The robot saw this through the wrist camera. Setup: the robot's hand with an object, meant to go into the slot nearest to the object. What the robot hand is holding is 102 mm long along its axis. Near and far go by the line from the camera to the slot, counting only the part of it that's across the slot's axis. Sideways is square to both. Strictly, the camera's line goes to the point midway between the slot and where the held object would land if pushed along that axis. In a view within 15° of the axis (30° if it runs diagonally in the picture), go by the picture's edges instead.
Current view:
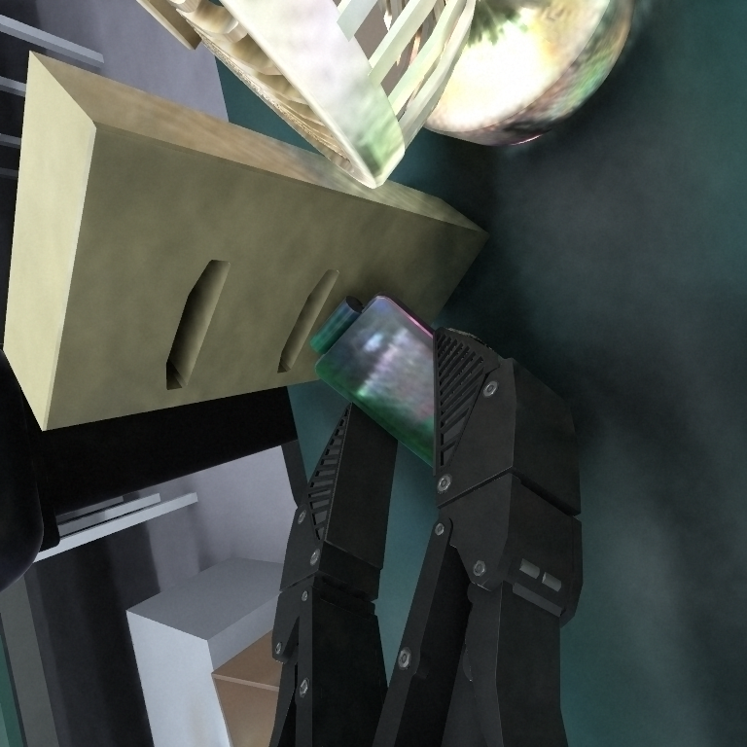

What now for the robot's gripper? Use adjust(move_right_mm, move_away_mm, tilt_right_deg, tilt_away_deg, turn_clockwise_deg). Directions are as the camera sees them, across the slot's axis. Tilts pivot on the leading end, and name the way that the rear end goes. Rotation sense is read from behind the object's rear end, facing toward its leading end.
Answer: adjust(-8.4, 0.6, -7, -33, 0)

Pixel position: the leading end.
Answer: (327, 318)

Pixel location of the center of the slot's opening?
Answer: (304, 324)

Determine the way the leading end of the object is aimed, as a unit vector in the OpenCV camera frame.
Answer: [-0.76, -0.63, -0.17]

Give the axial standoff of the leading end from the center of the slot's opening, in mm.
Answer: 6

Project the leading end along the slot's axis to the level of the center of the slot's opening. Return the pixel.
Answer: (318, 309)

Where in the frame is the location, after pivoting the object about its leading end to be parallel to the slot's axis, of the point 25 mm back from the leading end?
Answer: (367, 359)
